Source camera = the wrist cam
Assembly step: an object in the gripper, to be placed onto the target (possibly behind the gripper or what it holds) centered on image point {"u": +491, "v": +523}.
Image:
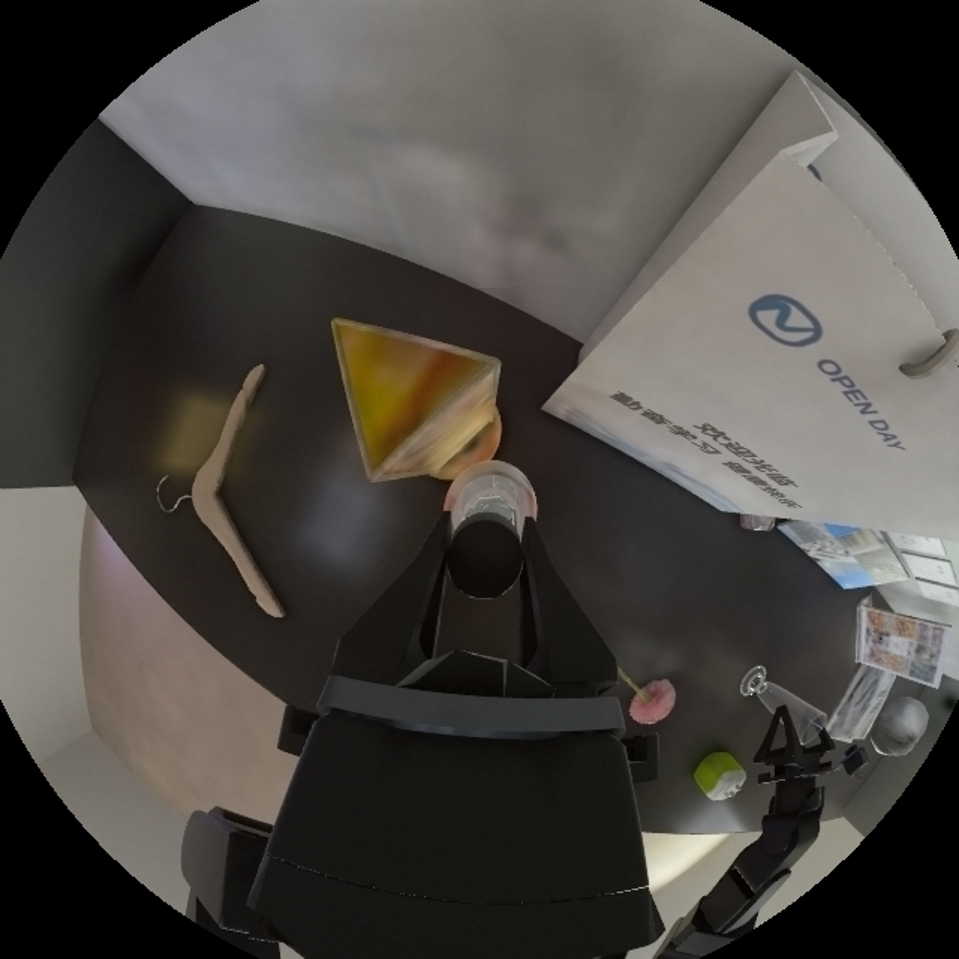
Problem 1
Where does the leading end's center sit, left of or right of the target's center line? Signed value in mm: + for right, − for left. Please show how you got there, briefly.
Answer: Leading end at (485, 550), target at (491, 523)
Gap along the axis ≈ 30.8 mm
Pushed straight on, it lands at (485, 537)
Its miss has a component of 5.7 px left
Scale that way ≈ 1.99 px/mm
Offset = 5.7 / 1.99 = 2.9 mm
Final answer: -2.9
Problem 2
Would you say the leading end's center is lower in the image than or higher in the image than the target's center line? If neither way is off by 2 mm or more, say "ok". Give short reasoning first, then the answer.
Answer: Leading end at (485, 550), target at (491, 523)
Gap along the axis ≈ 30.8 mm
Pushed straight on, it lands at (485, 537)
Its miss has a component of 13.4 px down in the image
Scale that way ≈ 1.96 px/mm
Offset = 13.4 / 1.96 = 6.8 mm
Final answer: Lower
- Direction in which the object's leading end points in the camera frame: [0.03, -0.11, 0.99]
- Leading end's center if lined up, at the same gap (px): (492, 534)
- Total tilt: 5°
